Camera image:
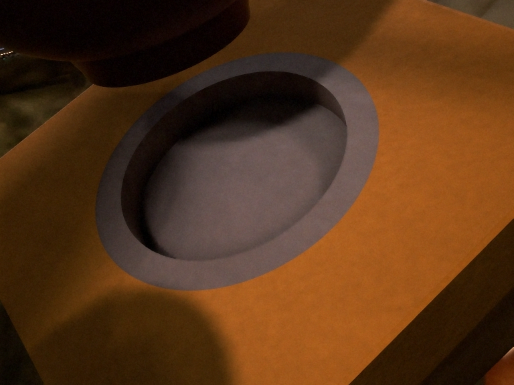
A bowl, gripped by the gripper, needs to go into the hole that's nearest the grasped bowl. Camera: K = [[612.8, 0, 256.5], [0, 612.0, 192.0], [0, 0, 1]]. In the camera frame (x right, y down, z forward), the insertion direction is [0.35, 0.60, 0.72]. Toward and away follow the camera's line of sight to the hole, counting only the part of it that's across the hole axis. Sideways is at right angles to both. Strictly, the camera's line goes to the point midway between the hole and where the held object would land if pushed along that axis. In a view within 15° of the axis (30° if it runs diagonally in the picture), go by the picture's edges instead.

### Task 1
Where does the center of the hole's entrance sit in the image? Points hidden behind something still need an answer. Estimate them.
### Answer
(228,156)

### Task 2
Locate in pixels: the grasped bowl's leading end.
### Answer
(166,39)

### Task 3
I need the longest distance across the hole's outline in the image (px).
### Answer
244 px

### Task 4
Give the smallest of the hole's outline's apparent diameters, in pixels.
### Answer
164 px

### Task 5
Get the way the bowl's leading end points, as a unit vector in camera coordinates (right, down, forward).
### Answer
[0.30, 0.75, 0.59]

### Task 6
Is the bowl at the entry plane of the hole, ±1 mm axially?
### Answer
no

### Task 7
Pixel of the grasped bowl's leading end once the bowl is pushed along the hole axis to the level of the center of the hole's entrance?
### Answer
(202,99)

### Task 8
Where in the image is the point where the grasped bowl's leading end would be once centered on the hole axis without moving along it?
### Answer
(191,94)

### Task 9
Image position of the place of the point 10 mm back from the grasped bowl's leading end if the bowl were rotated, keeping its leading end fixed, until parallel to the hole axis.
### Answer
(150,11)

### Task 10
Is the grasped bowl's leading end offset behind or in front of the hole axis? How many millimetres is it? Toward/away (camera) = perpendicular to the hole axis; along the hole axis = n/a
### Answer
behind, 29.8 mm

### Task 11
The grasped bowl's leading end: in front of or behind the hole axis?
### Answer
behind

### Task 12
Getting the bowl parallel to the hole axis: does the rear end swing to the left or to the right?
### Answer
left

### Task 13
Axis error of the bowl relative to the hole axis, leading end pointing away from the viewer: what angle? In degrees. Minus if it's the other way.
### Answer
-10
